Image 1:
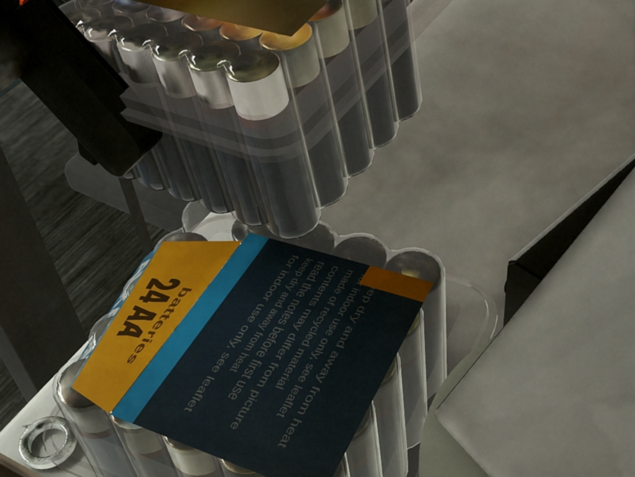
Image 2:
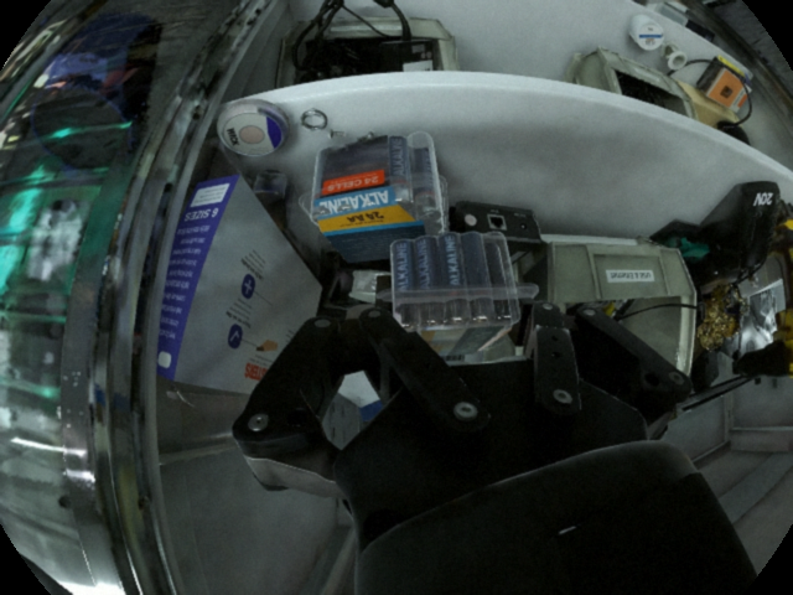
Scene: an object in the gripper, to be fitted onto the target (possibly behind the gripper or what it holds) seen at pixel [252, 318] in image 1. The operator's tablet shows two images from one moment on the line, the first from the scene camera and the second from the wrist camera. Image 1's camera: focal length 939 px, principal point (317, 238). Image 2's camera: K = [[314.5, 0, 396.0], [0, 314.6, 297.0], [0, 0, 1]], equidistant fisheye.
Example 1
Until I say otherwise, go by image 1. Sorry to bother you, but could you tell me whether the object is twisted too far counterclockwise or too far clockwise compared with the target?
Clockwise

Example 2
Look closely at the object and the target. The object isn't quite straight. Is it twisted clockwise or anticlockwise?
clockwise
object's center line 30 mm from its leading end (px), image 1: (227, 26)
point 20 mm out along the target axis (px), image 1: (239, 261)
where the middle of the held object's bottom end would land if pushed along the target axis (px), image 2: (437, 220)
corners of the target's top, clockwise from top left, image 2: (307, 217), (440, 197), (444, 253), (347, 264)
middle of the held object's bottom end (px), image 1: (257, 134)
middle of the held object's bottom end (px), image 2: (442, 263)
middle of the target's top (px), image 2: (384, 236)
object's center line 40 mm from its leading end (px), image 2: (449, 335)

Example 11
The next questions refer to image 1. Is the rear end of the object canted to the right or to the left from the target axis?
left

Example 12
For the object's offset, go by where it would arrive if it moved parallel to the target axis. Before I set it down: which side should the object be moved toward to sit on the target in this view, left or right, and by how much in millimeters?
Left, 10.1 millimeters

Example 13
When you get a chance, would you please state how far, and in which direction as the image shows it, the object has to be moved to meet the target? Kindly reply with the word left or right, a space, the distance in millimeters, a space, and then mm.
left 10.1 mm
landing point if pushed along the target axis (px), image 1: (272, 212)

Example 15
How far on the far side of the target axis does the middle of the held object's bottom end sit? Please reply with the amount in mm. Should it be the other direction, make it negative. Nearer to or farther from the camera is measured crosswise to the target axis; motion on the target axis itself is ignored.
33.7

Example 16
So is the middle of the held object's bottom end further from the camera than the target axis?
yes

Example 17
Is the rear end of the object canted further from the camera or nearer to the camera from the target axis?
further

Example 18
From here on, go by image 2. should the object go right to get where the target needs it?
no
